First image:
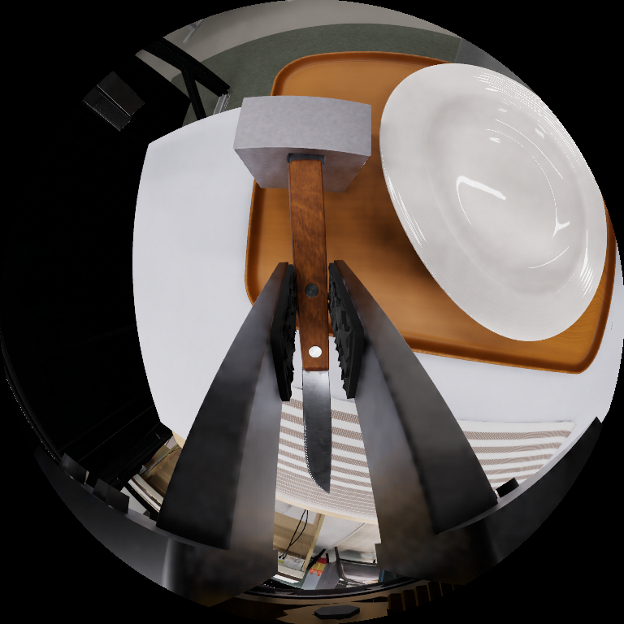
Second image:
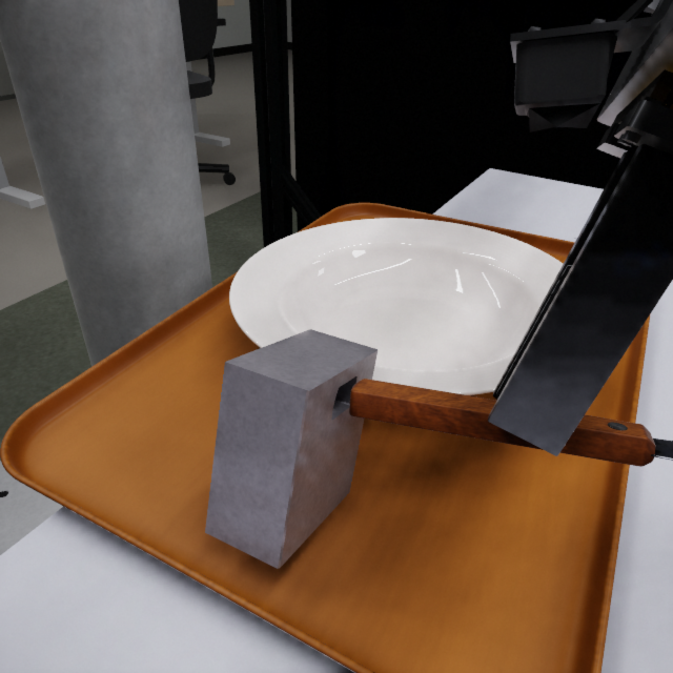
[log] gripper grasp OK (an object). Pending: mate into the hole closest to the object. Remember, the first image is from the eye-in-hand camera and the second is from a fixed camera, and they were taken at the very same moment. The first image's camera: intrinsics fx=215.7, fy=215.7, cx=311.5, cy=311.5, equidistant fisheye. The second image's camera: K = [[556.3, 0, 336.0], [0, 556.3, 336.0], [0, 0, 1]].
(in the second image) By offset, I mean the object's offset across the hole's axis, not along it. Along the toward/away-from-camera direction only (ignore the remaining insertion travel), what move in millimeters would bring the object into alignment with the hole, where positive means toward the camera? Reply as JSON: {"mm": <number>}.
{"mm": -1.1}
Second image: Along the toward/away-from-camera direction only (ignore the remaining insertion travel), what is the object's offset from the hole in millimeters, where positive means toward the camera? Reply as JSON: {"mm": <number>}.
{"mm": 1.1}
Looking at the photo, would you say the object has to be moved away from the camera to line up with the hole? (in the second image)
Yes
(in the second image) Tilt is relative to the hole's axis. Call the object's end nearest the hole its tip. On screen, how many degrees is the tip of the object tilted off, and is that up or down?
8.7°, down
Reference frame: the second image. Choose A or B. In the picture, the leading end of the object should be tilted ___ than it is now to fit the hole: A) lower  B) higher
B
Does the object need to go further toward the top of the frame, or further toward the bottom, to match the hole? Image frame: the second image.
Further toward the bottom
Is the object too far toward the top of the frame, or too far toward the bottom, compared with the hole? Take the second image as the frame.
Too far toward the top
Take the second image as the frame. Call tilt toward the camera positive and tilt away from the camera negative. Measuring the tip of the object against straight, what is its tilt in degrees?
+3.9°
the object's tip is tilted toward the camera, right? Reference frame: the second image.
yes
